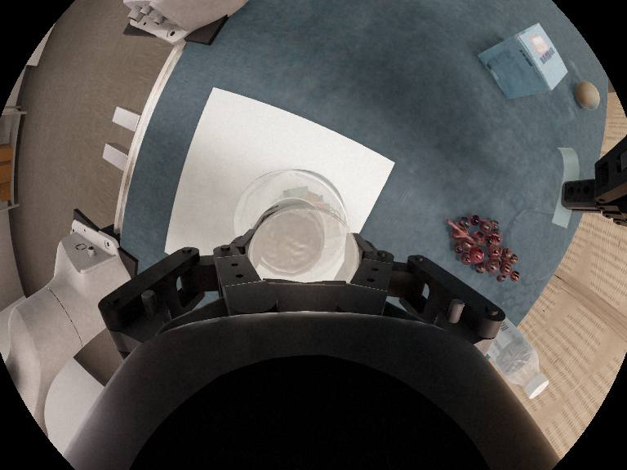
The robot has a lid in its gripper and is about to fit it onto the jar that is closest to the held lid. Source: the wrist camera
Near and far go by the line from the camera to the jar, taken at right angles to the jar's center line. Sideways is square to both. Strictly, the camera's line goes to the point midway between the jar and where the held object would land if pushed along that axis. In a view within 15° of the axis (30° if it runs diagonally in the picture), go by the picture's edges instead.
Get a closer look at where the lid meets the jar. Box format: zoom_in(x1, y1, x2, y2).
zoom_in(200, 190, 390, 380)
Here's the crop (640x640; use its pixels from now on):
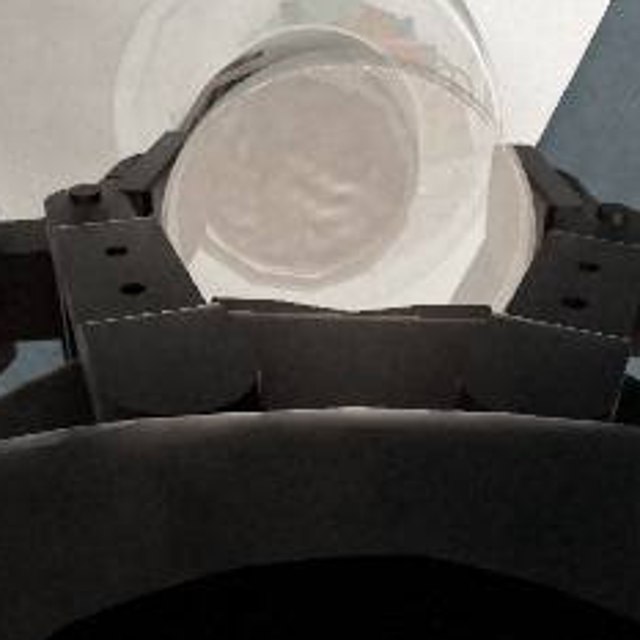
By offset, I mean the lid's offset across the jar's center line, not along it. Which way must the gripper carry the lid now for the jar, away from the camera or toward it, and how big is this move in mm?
Away from the camera, 9 mm.
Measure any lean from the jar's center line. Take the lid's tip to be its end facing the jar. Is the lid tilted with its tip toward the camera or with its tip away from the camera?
It's tilted 2.3° with its tip away from the camera.
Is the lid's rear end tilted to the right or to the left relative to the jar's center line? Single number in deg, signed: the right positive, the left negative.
+4.9
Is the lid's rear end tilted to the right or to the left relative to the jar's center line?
right
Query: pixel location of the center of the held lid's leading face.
(348, 228)
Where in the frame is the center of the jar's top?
(289, 181)
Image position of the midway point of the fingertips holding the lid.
(347, 189)
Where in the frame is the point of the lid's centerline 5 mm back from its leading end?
(348, 240)
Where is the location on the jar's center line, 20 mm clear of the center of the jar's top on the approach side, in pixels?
(271, 217)
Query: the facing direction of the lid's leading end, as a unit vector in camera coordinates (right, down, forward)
[-0.04, -0.29, 0.96]
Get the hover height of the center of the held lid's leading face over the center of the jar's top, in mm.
34
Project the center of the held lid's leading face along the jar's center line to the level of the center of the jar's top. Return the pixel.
(363, 163)
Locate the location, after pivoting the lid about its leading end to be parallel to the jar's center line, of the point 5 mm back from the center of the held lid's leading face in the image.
(345, 240)
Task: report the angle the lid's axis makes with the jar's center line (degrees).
5.4
